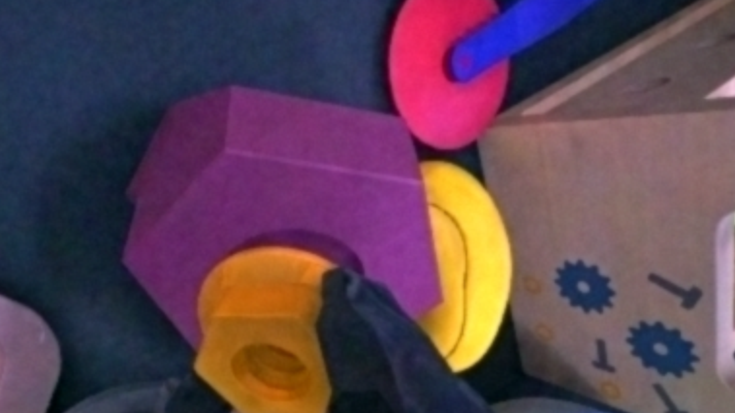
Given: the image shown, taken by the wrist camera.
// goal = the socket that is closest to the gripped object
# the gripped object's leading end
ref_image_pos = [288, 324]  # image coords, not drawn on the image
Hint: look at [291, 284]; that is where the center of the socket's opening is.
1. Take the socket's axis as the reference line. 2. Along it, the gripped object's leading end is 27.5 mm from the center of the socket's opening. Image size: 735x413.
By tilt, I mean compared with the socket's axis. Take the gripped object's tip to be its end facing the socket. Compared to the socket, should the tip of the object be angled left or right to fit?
Left.

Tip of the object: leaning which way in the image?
Right

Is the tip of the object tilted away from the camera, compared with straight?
Yes

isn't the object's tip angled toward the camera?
no

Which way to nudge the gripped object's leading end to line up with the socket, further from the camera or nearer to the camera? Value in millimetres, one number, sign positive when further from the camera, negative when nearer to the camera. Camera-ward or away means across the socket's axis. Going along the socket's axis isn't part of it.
20

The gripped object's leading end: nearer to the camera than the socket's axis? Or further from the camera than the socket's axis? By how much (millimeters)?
20 mm nearer

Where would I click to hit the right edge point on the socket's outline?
[364, 282]

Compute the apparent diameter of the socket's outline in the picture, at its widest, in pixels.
148

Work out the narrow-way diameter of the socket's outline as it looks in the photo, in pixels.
99

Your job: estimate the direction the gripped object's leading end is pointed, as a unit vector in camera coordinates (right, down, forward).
[0.24, -0.62, 0.75]

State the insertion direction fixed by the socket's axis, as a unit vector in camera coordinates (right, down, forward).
[-0.02, -0.76, 0.65]

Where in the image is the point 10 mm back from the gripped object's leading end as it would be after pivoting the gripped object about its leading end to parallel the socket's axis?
[289, 369]

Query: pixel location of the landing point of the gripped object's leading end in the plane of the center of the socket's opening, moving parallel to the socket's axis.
[287, 224]
